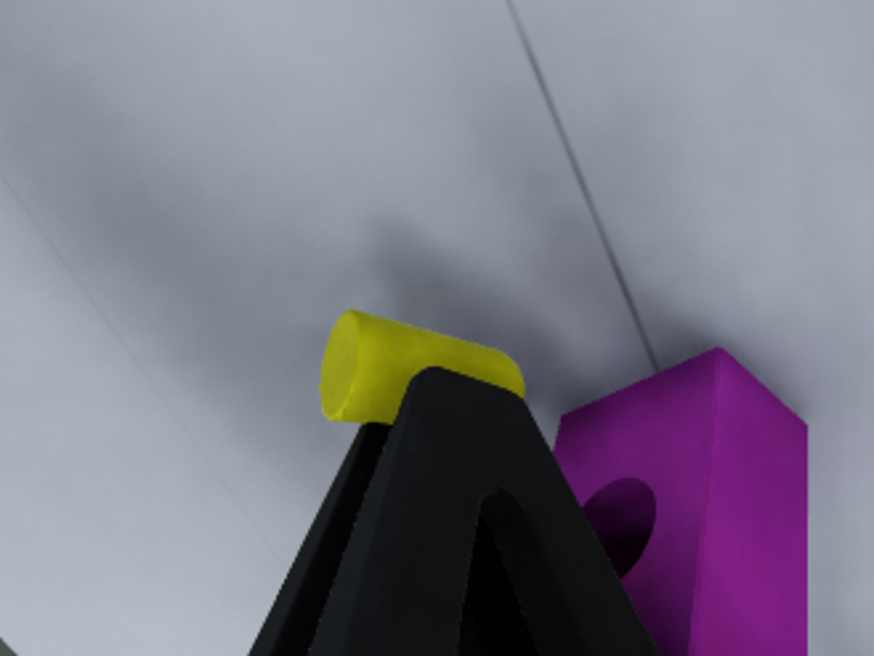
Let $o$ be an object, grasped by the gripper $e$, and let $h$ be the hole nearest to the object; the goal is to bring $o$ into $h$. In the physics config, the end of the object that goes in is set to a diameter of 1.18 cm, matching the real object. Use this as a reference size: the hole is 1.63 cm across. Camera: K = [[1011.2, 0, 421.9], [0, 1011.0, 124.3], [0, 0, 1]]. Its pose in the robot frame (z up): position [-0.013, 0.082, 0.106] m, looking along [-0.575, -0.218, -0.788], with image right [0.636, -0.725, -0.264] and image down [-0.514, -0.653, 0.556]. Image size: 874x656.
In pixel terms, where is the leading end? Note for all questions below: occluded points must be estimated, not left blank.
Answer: [518, 396]
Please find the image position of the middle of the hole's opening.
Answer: [607, 533]
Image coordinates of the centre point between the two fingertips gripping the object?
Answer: [445, 398]
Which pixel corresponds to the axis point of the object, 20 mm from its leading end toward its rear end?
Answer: [373, 370]
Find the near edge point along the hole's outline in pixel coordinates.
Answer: [637, 560]
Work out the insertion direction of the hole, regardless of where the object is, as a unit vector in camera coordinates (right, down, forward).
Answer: [0.73, 0.65, 0.22]
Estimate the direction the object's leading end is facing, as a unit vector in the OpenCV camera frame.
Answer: [0.90, 0.25, 0.36]
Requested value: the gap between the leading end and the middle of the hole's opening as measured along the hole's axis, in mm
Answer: 21.2 mm
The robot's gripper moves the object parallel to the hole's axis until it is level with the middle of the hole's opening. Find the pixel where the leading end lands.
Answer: [632, 492]
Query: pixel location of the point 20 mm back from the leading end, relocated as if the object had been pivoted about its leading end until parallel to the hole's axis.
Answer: [403, 299]
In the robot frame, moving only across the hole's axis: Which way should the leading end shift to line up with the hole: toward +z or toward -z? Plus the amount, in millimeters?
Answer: +z, 5.1 mm
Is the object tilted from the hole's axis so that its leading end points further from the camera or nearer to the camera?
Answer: Further
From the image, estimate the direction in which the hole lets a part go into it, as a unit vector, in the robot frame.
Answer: [0.00, -1.00, 0.00]
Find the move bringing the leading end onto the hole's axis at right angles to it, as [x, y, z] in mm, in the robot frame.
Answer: [-3.6, 0.0, 5.1]
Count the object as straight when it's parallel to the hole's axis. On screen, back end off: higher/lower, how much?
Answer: Lower, 26°
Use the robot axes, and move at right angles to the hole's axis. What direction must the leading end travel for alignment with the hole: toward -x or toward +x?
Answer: -x
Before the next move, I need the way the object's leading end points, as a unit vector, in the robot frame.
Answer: [0.24, -0.89, -0.38]
